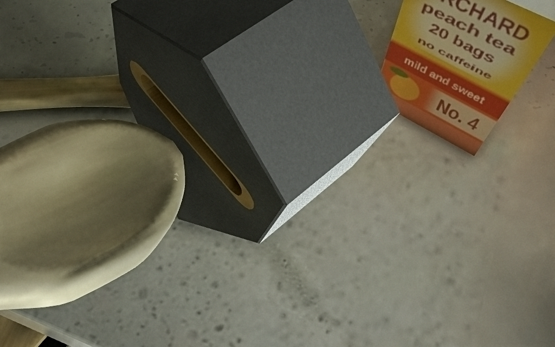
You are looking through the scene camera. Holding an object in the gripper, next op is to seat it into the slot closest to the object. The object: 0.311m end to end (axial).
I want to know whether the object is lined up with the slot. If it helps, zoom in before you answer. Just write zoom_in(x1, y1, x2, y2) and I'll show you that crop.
zoom_in(0, 0, 300, 300)
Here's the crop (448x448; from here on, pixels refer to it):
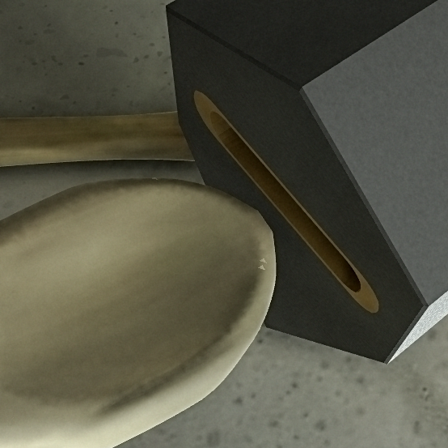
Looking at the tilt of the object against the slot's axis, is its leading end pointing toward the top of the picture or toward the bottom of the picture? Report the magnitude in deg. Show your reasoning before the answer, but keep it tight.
Leading end at (265, 224)
50 mm back along its center line: (59, 330)
If it were straight, that would be at (76, 357)
The difference has a component of 31.4 px toward the top of the picture
At about 4.89 px/mm, that's 31.4 / 4.89 = 6.4 mm
Its rear end leans asin(6.4 / 50) = 7° that way, so its leading end points toward the bottom of the picture
Final answer: Down, 7°
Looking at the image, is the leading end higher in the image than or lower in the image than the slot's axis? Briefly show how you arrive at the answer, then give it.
Leading end at (265, 224), slot at (283, 201)
Gap along the axis ≈ 6.5 mm
Pushed straight in, it lands at (287, 208)
Its miss has a component of 8.1 px toward the bottom of the picture
Scale that way ≈ 4.32 px/mm
Offset = 8.1 / 4.32 = 1.9 mm
Final answer: Lower
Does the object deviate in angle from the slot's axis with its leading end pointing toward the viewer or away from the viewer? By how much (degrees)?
Away, 5°
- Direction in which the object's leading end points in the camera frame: [0.76, -0.45, 0.47]
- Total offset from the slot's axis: 2.2 mm
